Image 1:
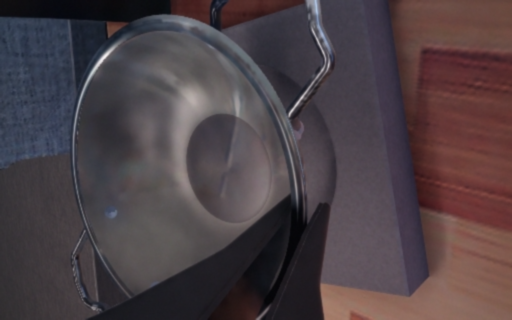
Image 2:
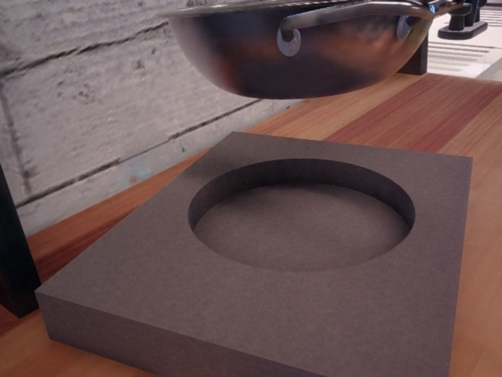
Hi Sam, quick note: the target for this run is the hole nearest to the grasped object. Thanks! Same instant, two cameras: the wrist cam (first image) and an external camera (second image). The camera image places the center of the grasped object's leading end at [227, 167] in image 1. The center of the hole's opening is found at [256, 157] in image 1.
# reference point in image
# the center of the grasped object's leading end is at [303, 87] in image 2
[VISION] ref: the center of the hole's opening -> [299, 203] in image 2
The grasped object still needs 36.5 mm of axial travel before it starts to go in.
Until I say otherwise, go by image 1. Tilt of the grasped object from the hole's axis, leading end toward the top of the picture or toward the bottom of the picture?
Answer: down
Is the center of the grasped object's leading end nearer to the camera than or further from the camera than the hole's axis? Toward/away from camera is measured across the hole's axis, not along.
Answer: nearer
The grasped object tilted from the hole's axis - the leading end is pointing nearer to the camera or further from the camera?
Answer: further
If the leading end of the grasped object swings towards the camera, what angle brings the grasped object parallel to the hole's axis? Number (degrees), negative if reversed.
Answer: 5
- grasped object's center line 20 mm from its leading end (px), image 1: [186, 179]
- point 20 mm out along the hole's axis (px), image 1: [223, 169]
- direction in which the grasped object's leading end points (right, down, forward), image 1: [0.60, -0.17, 0.78]
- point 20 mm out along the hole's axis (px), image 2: [298, 152]
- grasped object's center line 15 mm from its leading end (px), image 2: [301, 43]
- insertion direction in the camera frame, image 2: [0.05, 0.89, 0.46]
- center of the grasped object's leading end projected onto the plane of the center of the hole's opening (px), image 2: [304, 178]
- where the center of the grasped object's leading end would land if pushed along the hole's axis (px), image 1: [290, 144]
